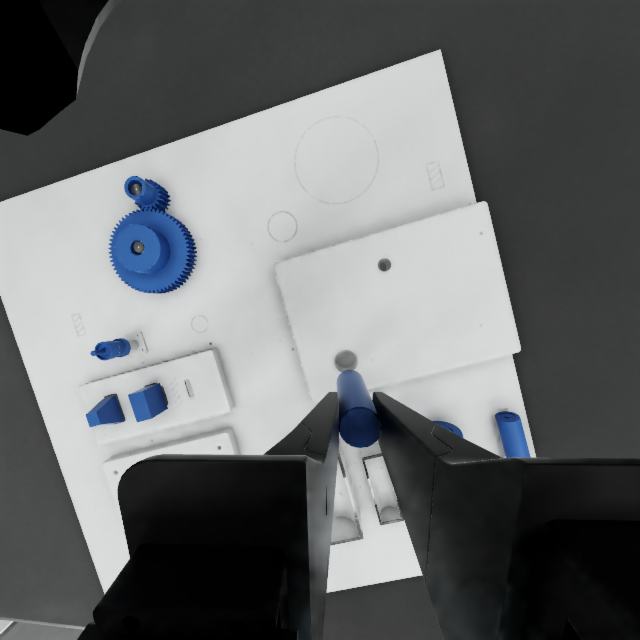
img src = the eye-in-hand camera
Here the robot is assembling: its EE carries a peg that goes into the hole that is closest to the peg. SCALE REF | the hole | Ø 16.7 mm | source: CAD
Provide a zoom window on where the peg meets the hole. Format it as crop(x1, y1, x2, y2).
crop(280, 310, 410, 440)
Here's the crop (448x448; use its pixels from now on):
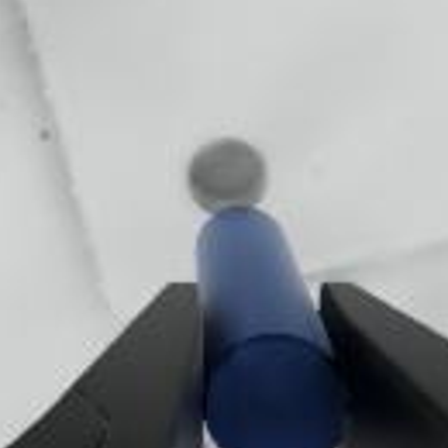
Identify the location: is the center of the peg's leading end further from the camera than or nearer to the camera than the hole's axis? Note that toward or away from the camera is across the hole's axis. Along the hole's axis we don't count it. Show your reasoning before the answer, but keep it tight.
Leading end at [241, 251], hole at [227, 178]
Gap along the axis ≈ 31.1 mm
Pushed straight in, it lands at [230, 201]
Its miss has a component of 23.0 px further from the camera
Scale that way ≈ 4.72 px/mm
Offset = 23.0 / 4.72 = 4.9 mm
Final answer: further
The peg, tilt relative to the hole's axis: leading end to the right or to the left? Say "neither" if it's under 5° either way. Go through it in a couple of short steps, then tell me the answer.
Leading end at [241, 251]
50 mm back along its center line: [276, 405]
If it were straight, that would be at [275, 408]
The difference has a component of 1.3 px to the right
At about 9.28 px/mm, that's 1.3 / 9.28 = 0.1 mm
Its tail end leans asin(0.1 / 50) = 0° that way
Final answer: neither
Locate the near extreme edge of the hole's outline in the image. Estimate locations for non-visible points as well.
[218, 139]
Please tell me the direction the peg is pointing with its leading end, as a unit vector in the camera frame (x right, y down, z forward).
[0.05, -0.06, 1.00]
